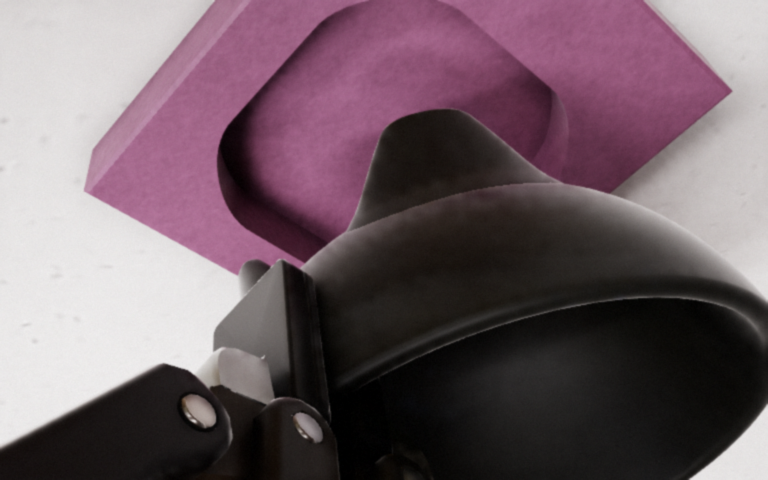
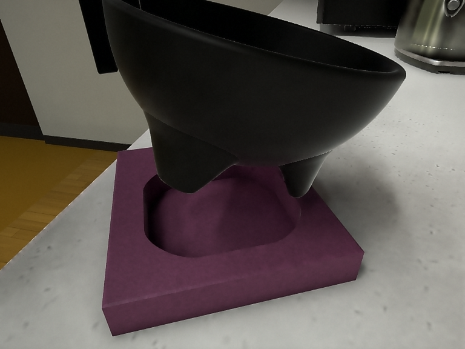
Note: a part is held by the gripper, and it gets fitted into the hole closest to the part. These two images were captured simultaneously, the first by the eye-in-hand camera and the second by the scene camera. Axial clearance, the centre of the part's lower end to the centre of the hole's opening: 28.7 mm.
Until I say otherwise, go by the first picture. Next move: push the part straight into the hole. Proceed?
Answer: No. Tilt the part's back end 6° to the left and 12° toward the viewer, pivoting on its leading end. Shift the part 0.8 mm to the left and 5.4 mm toward the viewer. Then push it straight in.
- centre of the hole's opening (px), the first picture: (395, 162)
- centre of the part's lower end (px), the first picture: (418, 245)
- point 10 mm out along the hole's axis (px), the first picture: (400, 184)
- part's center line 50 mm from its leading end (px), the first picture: (488, 419)
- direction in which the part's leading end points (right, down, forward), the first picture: [-0.27, -0.74, 0.61]
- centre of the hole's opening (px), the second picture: (218, 197)
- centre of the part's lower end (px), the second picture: (226, 154)
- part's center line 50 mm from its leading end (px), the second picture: (251, 55)
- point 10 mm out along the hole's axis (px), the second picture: (217, 182)
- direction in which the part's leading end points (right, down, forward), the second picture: [-0.23, 0.83, 0.51]
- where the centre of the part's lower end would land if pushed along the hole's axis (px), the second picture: (227, 198)
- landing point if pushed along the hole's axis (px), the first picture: (402, 177)
